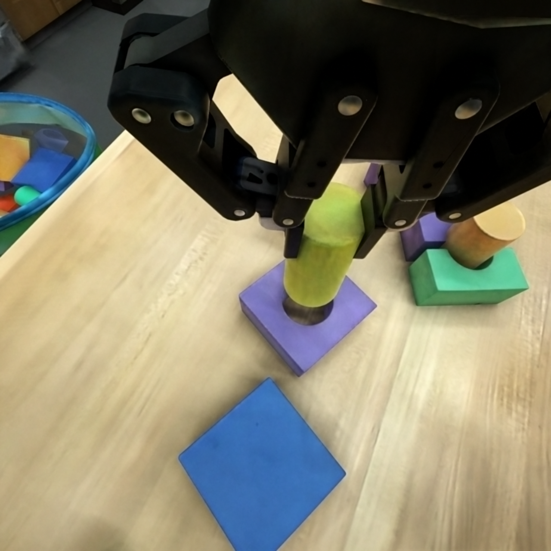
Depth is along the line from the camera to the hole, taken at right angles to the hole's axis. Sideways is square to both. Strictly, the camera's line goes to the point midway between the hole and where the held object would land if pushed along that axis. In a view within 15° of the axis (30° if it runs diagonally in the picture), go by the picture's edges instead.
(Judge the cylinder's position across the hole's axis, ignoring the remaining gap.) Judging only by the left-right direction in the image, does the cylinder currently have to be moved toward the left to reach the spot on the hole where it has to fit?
No
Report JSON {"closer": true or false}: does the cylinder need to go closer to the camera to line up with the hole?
{"closer": true}
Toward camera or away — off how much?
4.1 mm away from the camera.
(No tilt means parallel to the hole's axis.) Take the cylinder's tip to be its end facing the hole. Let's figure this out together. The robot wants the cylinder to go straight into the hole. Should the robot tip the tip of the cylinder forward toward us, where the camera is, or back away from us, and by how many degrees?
Back away from us, 3 degrees.
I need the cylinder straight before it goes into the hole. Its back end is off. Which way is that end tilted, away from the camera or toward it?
Away from the camera.
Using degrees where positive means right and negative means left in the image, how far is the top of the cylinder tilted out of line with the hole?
-2°
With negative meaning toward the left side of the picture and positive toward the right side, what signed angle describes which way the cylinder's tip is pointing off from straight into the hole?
+2°
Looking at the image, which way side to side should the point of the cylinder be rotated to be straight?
Left
